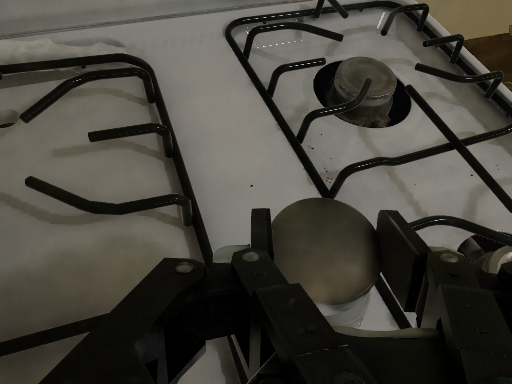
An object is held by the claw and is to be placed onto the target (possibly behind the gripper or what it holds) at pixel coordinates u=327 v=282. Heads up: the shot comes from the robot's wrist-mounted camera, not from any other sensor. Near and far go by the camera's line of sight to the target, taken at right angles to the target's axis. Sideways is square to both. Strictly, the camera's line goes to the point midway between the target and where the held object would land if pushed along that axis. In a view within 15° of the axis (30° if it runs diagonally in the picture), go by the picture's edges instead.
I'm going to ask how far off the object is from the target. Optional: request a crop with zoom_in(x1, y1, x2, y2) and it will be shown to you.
zoom_in(220, 160, 410, 350)
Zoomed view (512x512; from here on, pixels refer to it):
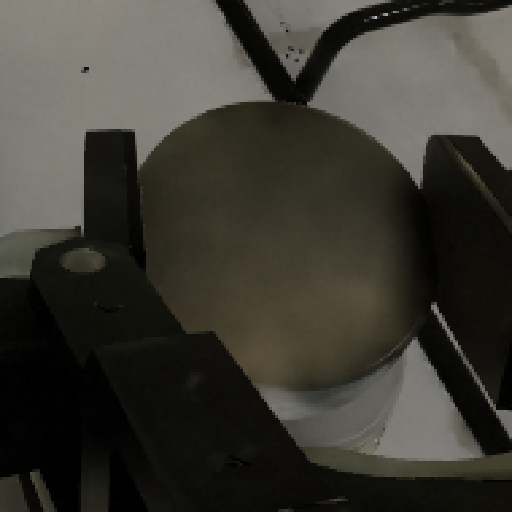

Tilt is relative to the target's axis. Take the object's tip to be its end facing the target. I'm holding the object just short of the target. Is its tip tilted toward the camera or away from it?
Away from the camera.

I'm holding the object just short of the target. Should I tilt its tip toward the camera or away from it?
Toward the camera.

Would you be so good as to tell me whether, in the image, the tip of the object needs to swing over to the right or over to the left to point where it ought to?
It needs to swing 1.9° over to the left.

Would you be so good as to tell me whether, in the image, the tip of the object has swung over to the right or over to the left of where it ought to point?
It has swung 1.9° over to the right.

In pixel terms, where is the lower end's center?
[265, 272]

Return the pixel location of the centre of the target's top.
[288, 331]

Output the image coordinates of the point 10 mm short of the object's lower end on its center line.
[277, 244]

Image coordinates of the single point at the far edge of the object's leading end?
[328, 163]

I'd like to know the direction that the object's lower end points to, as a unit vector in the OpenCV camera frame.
[-0.05, 0.54, 0.84]

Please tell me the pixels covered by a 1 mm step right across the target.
6.6

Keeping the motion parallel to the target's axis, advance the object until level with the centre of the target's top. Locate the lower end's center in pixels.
[248, 306]

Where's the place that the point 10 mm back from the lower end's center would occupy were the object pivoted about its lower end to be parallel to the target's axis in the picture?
[282, 240]
